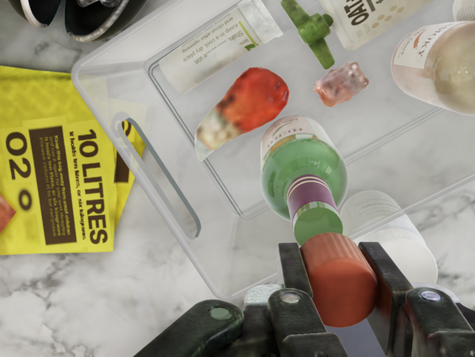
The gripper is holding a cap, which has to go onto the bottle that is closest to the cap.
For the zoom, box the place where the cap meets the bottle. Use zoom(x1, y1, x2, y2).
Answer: zoom(210, 167, 400, 357)
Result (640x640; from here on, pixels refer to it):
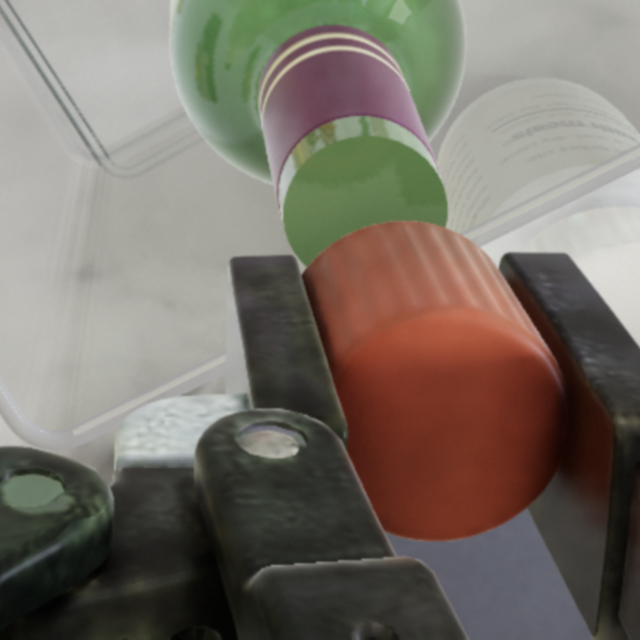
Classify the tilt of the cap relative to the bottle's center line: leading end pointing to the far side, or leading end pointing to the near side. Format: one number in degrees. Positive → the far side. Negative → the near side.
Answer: 0
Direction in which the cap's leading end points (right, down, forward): [0.00, -0.26, 0.97]
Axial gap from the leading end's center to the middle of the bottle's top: 35.7 mm
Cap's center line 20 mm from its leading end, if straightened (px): [426, 426]
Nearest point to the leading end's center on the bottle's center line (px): [402, 344]
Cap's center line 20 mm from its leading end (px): [439, 422]
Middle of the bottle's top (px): [365, 213]
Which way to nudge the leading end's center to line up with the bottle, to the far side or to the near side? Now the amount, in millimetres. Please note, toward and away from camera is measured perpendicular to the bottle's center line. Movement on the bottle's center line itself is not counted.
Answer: Far side, 1.9 mm
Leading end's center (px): [398, 328]
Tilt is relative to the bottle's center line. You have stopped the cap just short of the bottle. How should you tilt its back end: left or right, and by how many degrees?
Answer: Left, 3°
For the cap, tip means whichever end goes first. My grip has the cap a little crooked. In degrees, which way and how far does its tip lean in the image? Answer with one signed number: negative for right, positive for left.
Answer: 3°
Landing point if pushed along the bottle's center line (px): [361, 200]
